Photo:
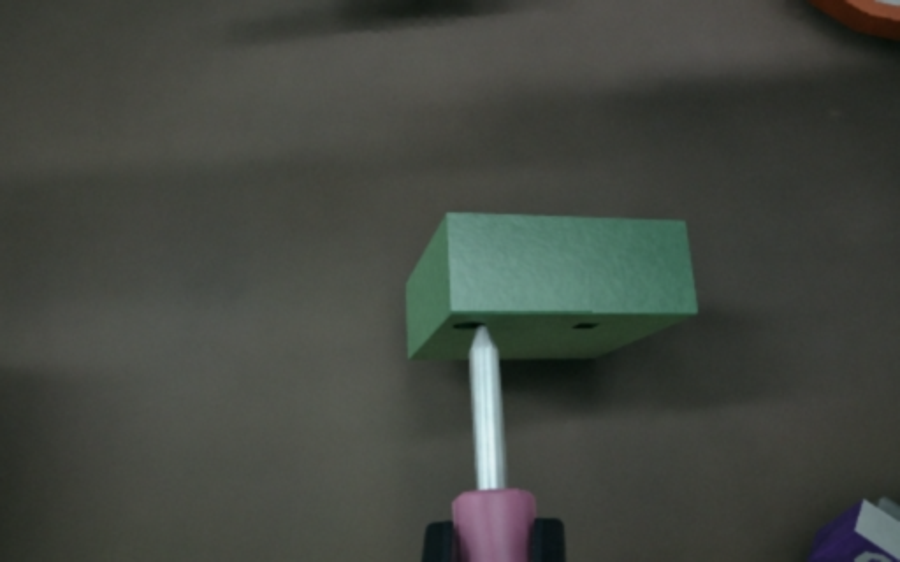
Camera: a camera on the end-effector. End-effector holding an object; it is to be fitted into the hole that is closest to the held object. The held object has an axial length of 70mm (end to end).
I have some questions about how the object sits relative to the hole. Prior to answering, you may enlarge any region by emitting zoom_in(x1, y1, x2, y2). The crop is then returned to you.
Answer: zoom_in(380, 270, 560, 450)
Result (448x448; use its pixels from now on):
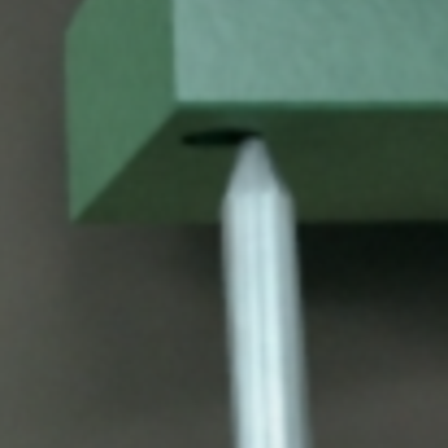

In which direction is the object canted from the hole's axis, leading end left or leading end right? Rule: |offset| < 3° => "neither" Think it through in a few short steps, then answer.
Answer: Leading end at (252, 140)
20 mm back along its center line: (265, 328)
If it were straight, that would be at (263, 335)
The difference has a component of 1.7 px right
At about 9.93 px/mm, that's 1.7 / 9.93 = 0.2 mm
Its tail end leans asin(0.2 / 20) = 1° that way, so its leading end points left
Answer: neither

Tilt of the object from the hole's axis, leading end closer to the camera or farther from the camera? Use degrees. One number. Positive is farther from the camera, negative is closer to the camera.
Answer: 10
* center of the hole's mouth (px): (221, 138)
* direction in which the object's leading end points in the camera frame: [-0.04, -0.90, 0.42]
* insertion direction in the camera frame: [-0.04, -0.96, 0.27]
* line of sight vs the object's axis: 69°
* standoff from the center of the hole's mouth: 1.6 mm
